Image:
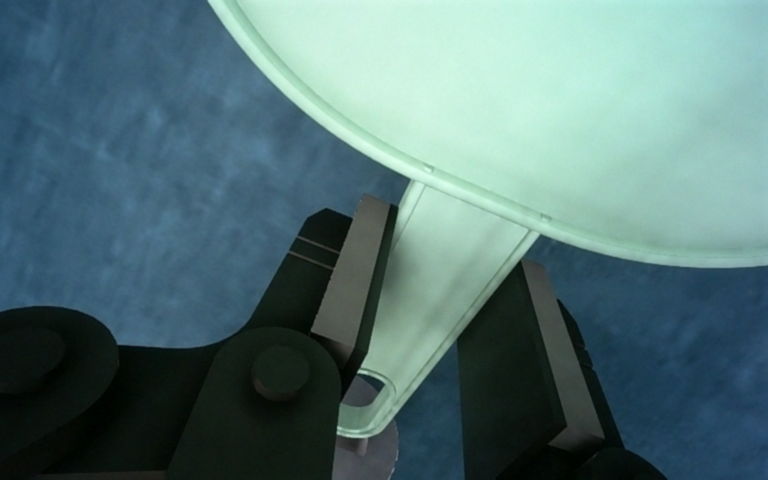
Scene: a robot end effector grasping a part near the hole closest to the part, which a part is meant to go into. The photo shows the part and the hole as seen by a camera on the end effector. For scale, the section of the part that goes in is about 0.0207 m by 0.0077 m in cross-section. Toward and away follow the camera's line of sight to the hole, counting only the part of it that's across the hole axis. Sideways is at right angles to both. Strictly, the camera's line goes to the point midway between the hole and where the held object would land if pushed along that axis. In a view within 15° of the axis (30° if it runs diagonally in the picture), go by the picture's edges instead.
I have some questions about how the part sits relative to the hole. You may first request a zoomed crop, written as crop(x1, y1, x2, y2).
crop(150, 130, 500, 480)
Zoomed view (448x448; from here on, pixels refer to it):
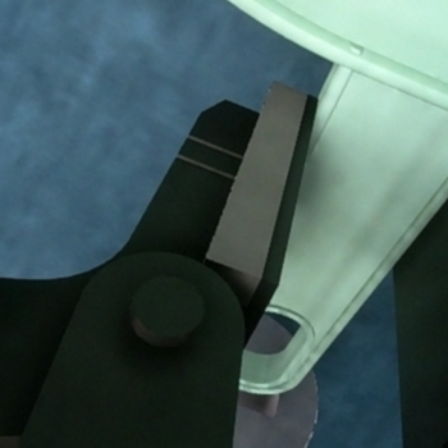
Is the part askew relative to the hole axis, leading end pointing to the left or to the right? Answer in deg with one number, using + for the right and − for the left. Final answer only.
-1
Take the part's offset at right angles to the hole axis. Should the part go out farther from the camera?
Yes
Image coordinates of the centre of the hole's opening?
(232, 382)
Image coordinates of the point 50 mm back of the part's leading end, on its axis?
(337, 219)
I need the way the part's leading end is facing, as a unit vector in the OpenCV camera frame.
[-0.36, 0.73, 0.58]
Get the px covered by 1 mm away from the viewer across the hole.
4.2
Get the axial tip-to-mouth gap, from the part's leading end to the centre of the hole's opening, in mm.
8.3 mm
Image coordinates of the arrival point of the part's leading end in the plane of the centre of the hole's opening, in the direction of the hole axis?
(229, 393)
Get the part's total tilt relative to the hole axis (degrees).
1°
